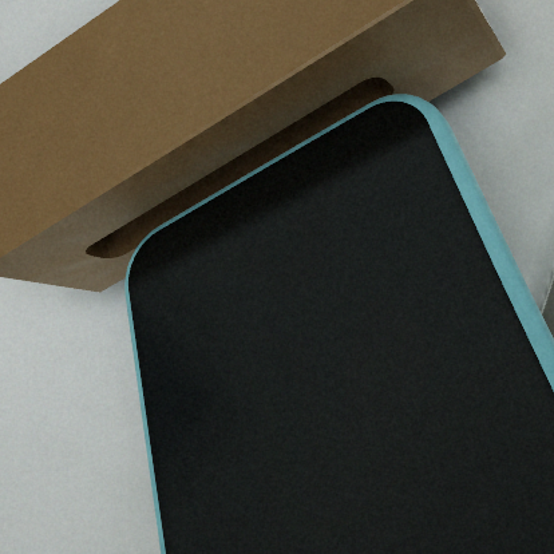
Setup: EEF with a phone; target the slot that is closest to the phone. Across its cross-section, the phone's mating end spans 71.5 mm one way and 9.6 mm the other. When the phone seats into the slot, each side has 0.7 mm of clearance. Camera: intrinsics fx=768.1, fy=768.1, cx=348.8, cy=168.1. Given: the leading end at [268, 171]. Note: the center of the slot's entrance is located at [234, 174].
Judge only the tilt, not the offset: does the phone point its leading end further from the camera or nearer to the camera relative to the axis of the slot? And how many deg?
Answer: 11° further

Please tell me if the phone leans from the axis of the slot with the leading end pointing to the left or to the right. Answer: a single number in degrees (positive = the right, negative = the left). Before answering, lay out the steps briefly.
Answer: Leading end at [268, 171]
50 mm back along its center line: [339, 410]
If it were straight, that would be at [361, 416]
The difference has a component of 19.0 px to the left
At about 6.06 px/mm, that's 19.0 / 6.06 = 3.1 mm
Its tail end leans asin(3.1 / 50) = 4° that way, so its leading end points to the right
Final answer: 4

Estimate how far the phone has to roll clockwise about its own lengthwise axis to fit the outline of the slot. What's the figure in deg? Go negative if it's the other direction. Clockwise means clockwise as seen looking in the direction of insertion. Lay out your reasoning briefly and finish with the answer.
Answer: Across its leading end, its midline runs from [149, 241] to [398, 95]
Matched to the slot, that would run from [152, 243] to [396, 93]
So it's rolled about 2° clockwise
Final answer: -2

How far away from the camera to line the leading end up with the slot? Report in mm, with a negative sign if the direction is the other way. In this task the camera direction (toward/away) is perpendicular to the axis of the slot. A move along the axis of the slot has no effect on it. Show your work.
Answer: Leading end at [268, 171], slot at [234, 174]
Gap along the axis ≈ 3.0 mm
Pushed straight in, it lands at [263, 159]
Its miss has a component of 4.8 px nearer to the camera
Scale that way ≈ 2.25 px/mm
Offset = 4.8 / 2.25 = 2.1 mm
Final answer: 2.1

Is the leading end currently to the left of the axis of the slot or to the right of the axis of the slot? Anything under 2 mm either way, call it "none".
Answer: right

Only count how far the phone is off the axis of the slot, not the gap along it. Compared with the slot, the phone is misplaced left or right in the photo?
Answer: Right
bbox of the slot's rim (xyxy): [90, 77, 392, 257]
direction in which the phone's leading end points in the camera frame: [-0.29, -0.76, 0.58]
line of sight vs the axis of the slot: 63°
